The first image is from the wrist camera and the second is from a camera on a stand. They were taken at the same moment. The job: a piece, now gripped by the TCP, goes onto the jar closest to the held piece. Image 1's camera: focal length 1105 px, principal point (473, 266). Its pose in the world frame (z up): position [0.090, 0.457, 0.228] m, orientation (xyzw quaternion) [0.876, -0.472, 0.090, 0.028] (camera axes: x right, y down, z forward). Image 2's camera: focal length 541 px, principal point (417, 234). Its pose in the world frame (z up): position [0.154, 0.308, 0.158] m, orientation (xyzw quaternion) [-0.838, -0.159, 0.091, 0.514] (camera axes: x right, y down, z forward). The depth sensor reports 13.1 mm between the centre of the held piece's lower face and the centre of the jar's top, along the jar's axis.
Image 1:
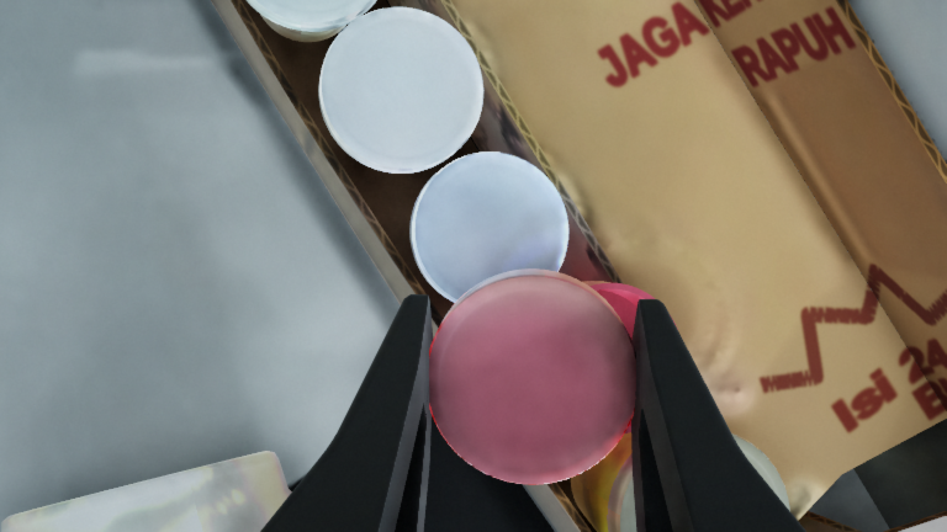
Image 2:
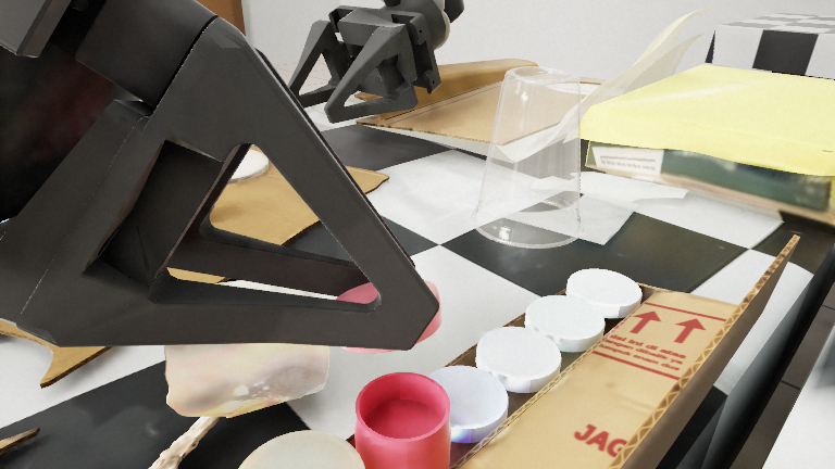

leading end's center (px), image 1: (531, 369)
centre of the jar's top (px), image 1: (611, 358)
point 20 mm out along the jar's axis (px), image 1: (653, 365)
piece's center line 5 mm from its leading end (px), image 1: (531, 376)
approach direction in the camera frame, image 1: [-0.18, 0.04, 0.98]
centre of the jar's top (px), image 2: (403, 404)
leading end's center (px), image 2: (388, 326)
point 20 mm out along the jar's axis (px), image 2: (402, 343)
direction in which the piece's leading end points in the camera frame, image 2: [0.16, 0.95, 0.27]
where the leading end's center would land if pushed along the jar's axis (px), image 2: (389, 363)
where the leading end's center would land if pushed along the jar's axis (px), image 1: (512, 365)

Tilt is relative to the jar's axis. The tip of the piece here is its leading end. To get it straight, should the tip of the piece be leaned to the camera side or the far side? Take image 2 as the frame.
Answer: Lean it 12° to the far side.

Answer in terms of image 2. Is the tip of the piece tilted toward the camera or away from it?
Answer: toward

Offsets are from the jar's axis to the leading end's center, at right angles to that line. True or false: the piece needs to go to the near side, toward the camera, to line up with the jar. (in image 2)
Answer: True

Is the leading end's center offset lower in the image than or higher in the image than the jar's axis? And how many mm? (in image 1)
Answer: 4.0 mm lower

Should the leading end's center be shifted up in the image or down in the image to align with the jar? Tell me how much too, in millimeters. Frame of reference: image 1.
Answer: 4.0 mm up
